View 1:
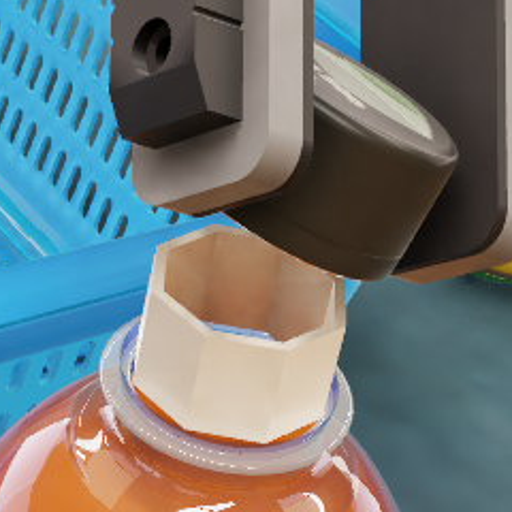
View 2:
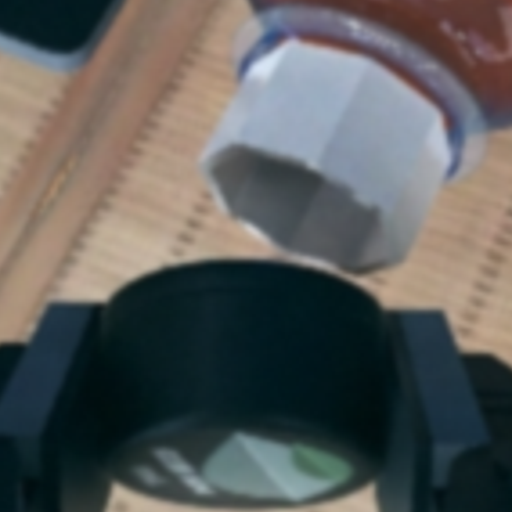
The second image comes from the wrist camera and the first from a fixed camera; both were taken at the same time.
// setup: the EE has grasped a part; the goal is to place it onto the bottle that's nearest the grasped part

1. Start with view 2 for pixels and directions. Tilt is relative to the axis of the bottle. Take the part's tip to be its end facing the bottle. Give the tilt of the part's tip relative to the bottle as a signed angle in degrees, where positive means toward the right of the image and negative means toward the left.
-23°
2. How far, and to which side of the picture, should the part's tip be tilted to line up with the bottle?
23° to the right
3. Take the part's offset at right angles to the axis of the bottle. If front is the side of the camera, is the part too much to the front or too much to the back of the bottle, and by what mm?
Too much to the back, 2.2 mm.
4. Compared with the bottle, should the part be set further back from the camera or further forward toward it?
Further forward
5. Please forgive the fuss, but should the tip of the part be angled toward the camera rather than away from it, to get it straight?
Yes
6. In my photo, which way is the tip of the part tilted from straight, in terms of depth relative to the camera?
Away from the camera
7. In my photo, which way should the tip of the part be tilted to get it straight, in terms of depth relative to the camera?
Toward the camera
